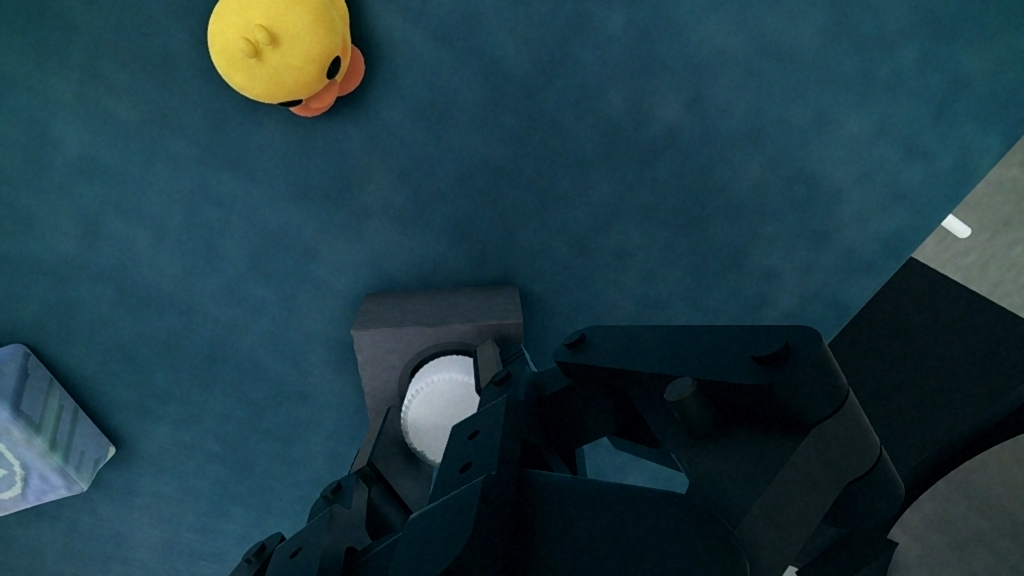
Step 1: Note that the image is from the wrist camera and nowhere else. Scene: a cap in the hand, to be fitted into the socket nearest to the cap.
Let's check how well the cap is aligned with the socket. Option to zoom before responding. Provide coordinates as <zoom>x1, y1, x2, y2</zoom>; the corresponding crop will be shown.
<zoom>350, 300, 550, 500</zoom>
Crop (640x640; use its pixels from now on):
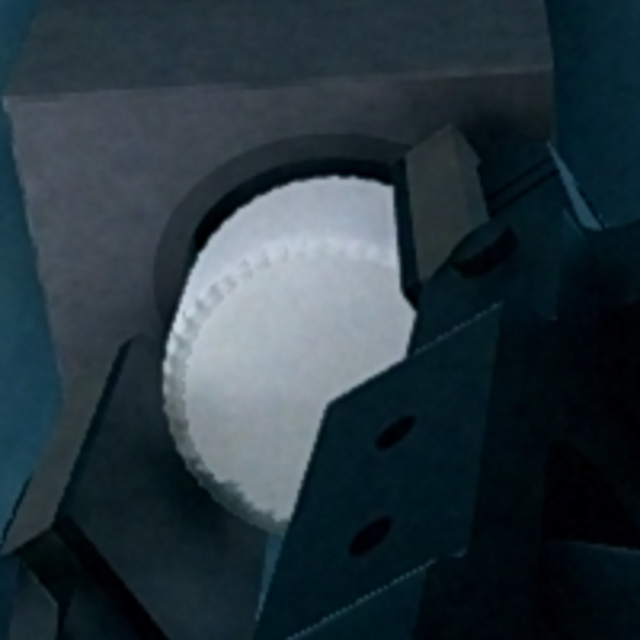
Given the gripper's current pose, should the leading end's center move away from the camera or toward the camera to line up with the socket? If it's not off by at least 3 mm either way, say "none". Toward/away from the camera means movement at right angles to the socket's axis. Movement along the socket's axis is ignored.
none
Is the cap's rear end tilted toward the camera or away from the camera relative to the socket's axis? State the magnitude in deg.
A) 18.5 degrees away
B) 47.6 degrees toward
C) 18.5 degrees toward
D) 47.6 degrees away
C
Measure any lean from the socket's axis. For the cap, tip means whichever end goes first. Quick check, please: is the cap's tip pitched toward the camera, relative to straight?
No
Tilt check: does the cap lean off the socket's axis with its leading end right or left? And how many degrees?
Right, 1.0 degrees
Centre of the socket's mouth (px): [336, 285]
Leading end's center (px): [336, 323]
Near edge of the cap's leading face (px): [345, 175]
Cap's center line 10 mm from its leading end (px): [331, 362]
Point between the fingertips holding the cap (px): [328, 353]
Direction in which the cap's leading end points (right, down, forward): [-0.07, -0.15, 0.99]
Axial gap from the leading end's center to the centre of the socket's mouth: 5 mm
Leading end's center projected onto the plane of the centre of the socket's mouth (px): [337, 288]
